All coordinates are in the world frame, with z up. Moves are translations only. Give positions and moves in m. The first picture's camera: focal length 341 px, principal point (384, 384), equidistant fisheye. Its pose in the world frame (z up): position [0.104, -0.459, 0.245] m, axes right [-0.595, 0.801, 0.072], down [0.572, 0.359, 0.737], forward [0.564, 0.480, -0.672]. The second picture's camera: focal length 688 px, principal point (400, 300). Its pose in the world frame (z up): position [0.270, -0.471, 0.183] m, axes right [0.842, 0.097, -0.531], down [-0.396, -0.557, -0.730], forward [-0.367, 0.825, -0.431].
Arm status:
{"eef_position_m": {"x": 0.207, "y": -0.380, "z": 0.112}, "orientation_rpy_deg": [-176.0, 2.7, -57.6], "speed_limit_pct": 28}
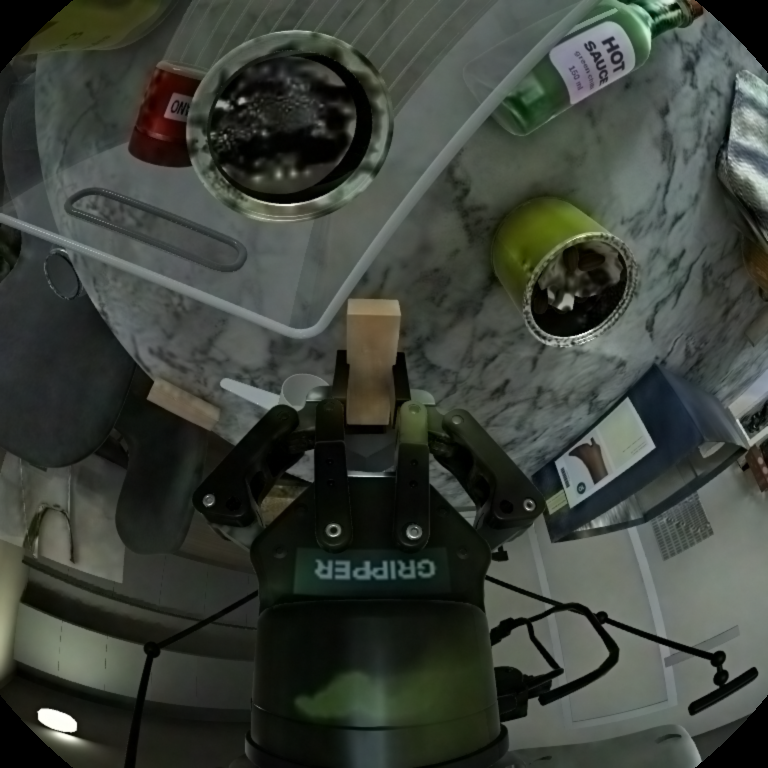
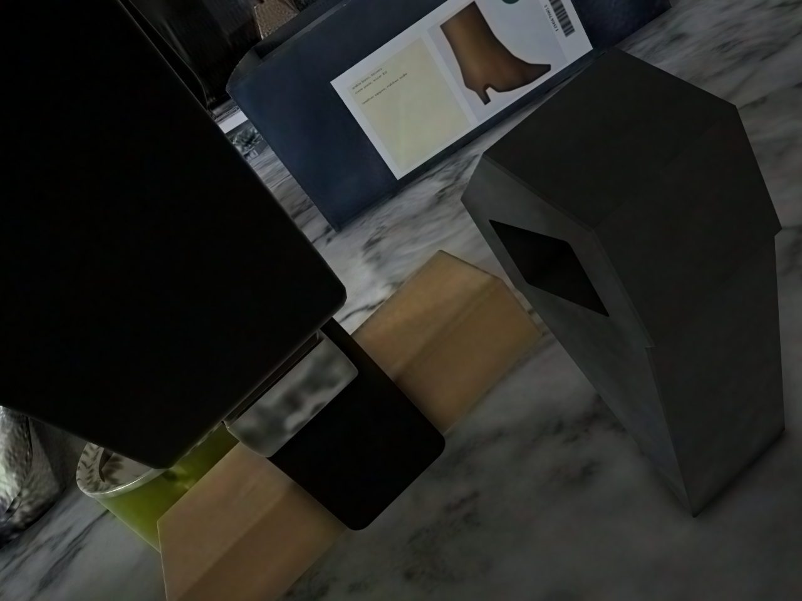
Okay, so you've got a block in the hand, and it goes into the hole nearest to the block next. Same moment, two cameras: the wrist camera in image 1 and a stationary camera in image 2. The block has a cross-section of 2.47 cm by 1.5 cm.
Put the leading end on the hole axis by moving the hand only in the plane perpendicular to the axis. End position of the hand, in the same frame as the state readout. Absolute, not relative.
{"x": 0.208, "y": -0.382, "z": 0.109}
